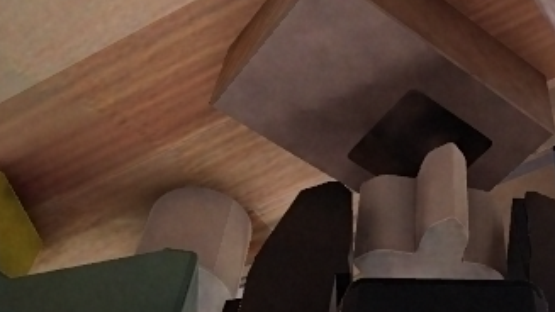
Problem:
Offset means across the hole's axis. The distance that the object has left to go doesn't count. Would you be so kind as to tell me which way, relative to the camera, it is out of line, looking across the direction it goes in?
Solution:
Away from the camera
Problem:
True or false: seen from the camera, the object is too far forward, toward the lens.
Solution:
False
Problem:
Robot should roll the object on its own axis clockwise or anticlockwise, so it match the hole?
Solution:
anticlockwise
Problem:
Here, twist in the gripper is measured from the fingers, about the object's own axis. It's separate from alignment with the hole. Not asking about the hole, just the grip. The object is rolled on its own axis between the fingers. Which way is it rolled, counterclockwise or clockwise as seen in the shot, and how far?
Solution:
Counterclockwise, 33°
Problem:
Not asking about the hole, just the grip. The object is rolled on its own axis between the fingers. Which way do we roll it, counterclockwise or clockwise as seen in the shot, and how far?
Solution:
Clockwise, 33°
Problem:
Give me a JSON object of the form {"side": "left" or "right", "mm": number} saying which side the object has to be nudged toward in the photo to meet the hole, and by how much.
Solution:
{"side": "left", "mm": 3.1}
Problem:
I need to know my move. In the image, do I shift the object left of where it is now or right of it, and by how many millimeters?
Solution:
Left of it, 3.1 mm
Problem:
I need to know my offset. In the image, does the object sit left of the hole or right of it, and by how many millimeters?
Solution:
Right of it, 3.1 mm
